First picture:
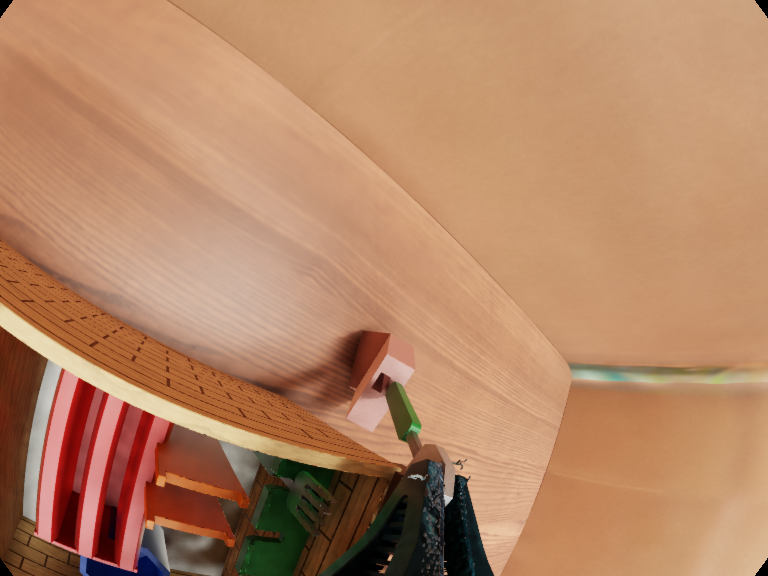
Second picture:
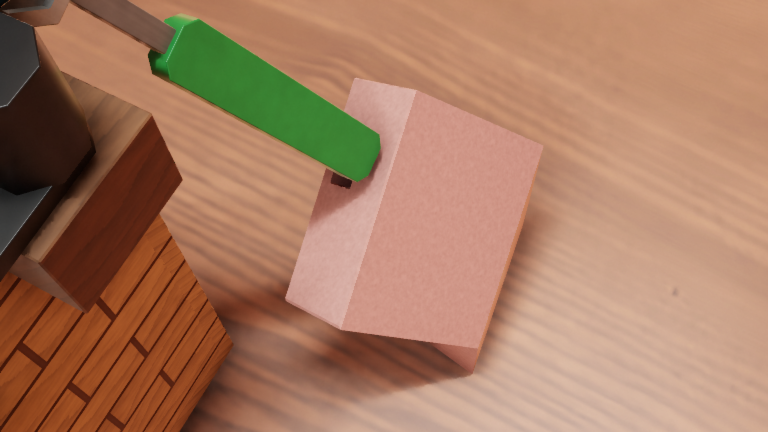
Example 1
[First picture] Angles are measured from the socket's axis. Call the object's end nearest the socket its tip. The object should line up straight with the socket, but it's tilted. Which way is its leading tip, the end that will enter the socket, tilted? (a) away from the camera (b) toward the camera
a
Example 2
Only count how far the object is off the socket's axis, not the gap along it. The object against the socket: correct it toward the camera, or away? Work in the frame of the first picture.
toward the camera
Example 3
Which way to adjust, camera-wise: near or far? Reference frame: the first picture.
Near.
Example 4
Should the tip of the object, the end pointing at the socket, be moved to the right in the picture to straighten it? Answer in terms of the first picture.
Yes
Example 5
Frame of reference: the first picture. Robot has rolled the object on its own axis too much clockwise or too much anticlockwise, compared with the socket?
clockwise
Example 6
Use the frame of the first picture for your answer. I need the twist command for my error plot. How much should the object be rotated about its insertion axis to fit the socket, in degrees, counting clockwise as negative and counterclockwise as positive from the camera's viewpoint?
3°
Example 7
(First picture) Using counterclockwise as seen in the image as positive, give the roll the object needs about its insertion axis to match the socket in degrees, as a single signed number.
3
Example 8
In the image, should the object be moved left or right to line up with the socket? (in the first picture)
Left
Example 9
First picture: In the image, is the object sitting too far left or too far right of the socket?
Right
